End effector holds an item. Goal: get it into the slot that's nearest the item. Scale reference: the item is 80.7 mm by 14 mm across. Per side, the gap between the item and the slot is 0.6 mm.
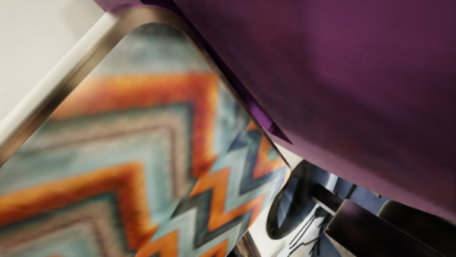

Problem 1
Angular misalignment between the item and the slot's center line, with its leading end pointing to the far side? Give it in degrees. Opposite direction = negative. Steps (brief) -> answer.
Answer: If it were straight, the item would be seen about 81° from end-on
It's seen about 80° from end-on
Its back end leans 81 - 80 = 1° to the near side, so its leading end points to the far side
So: 1
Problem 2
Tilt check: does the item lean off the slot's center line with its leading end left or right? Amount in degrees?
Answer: right, 6°
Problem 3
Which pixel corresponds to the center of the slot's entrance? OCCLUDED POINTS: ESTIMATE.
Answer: x=237, y=91
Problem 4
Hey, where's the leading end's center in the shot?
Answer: x=247, y=116
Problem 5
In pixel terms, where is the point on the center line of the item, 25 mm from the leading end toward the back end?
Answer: x=193, y=180
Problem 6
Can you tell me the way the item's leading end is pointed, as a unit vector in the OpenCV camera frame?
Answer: [0.65, -0.76, 0.07]
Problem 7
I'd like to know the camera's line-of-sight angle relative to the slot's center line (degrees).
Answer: 77°
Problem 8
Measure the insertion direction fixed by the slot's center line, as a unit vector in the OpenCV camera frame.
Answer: [0.56, -0.83, 0.05]
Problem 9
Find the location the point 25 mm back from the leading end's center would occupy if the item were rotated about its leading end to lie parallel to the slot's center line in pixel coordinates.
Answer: x=201, y=185
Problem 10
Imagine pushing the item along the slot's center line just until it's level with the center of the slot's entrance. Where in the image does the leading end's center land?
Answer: x=257, y=102
